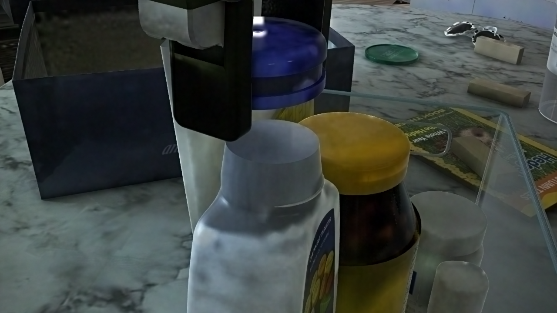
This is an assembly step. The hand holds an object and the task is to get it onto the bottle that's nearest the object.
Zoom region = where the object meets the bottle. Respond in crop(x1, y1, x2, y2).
crop(120, 0, 360, 240)
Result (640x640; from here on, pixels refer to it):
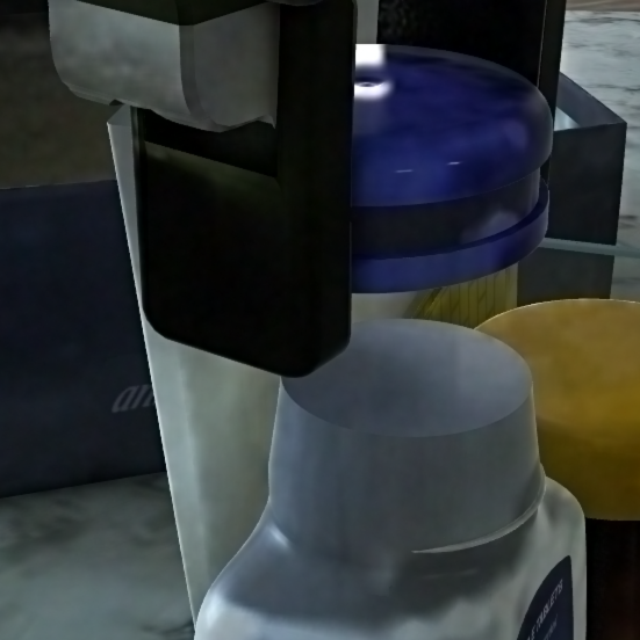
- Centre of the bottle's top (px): (406, 371)
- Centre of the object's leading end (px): (367, 220)
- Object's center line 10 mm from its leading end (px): (366, 133)
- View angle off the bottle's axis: 61°
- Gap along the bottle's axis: 20.7 mm
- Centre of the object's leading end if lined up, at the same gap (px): (409, 211)
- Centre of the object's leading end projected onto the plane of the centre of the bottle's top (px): (367, 382)
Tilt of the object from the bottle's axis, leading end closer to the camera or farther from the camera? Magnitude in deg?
1° closer
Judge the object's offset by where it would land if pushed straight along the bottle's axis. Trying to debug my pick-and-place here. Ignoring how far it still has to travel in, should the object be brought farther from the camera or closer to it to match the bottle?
Farther
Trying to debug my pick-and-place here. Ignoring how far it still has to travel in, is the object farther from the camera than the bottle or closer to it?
Closer
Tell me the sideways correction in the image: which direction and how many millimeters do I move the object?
Right, 4.8 mm
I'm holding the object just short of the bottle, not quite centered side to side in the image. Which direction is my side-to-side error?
Leftward.
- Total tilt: 1°
